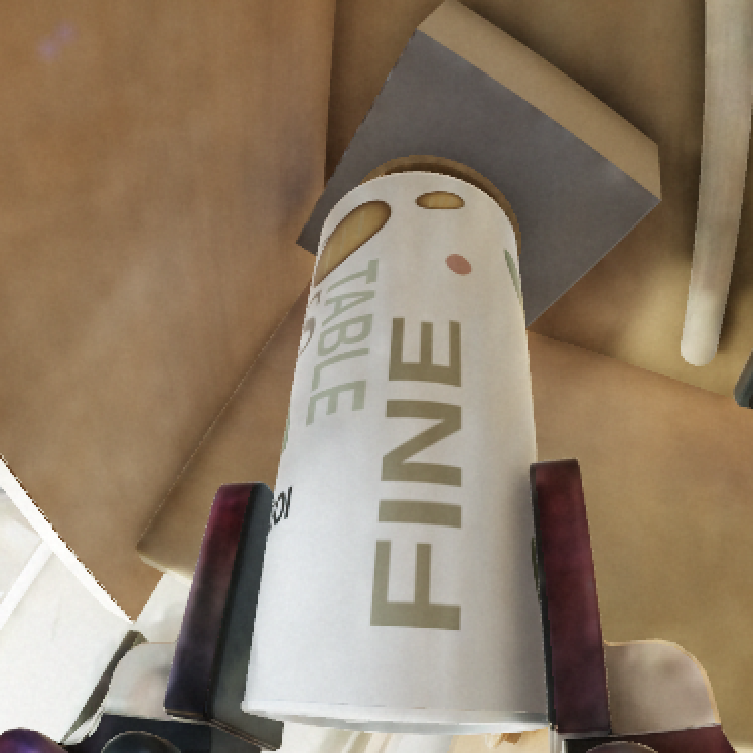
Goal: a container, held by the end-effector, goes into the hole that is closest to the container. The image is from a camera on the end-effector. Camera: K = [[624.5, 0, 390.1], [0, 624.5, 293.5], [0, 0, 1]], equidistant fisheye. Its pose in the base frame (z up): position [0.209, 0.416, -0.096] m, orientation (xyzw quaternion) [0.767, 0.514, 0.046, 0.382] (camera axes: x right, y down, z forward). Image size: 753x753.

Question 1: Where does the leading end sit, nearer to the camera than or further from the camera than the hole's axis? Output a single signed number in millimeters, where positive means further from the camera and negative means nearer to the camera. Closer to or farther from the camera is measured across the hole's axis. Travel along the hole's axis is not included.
-15.5

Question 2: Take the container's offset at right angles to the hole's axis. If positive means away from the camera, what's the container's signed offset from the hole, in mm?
-15.5 mm

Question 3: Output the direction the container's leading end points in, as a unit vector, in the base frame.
[-0.21, -0.18, -0.96]

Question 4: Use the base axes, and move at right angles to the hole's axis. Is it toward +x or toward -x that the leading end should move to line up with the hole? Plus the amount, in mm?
+x, 11.8 mm

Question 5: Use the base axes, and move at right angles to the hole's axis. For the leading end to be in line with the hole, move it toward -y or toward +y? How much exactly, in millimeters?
-y, 10.2 mm

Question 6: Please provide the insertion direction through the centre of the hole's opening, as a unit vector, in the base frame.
[0.00, 0.00, -1.00]

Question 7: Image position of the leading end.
(418, 245)

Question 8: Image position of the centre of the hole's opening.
(433, 233)

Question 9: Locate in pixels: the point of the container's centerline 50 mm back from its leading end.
(409, 462)

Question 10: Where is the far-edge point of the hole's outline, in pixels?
(407, 285)

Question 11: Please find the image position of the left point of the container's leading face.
(325, 220)

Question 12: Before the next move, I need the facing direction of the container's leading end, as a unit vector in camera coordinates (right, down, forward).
[0.06, -0.74, 0.68]

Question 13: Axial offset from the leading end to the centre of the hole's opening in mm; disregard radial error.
25.2 mm

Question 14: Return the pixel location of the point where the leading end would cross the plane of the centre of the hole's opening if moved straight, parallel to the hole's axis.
(448, 185)

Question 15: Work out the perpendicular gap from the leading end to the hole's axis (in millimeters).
15.6 mm
